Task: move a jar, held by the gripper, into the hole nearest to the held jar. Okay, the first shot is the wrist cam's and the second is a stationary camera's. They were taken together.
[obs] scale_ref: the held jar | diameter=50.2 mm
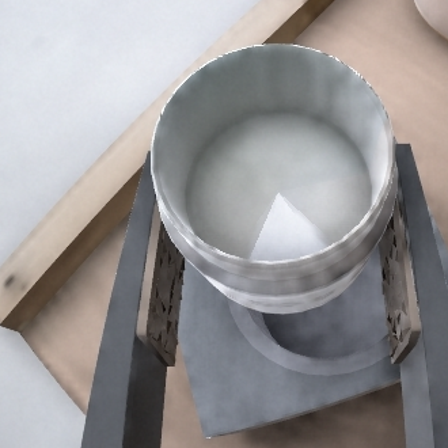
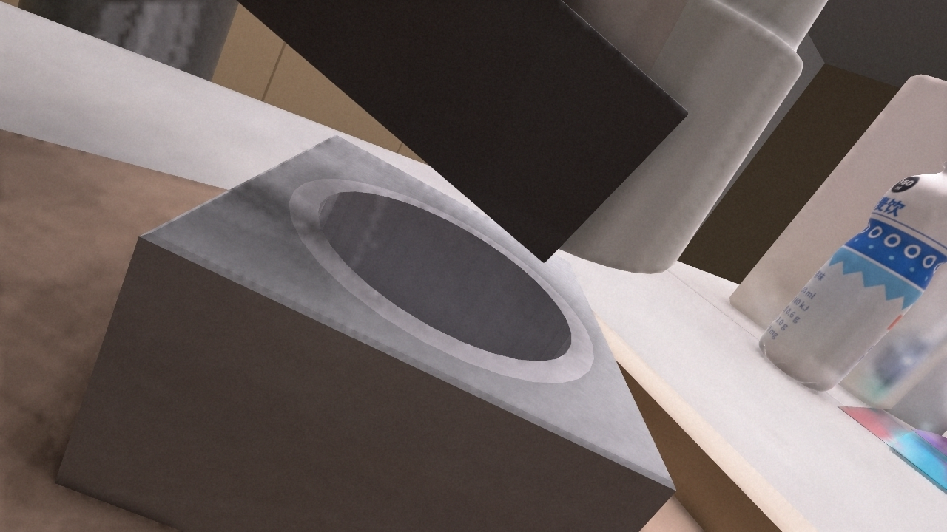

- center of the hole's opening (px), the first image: (326, 271)
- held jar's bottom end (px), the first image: (282, 222)
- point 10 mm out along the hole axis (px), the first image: (323, 261)
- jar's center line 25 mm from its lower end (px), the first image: (278, 191)
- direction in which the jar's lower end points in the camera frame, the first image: [0.05, 0.40, 0.92]
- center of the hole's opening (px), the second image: (452, 266)
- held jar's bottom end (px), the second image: (552, 202)
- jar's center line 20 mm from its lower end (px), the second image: (602, 104)
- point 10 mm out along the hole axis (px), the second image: (478, 221)
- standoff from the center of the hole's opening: 18.6 mm
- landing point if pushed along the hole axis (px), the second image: (503, 279)
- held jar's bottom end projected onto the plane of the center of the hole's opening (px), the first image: (292, 244)
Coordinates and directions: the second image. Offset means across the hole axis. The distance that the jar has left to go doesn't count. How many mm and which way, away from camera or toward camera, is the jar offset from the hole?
9.5 mm away from the camera.
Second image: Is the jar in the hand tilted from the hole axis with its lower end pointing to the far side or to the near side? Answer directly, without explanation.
far side
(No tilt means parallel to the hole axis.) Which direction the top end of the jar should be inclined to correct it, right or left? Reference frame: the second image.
It should be inclined to the right.
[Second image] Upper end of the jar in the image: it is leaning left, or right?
left
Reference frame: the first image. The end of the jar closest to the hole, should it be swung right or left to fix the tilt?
It should be swung right.
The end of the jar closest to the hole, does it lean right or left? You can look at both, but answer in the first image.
It leans left.
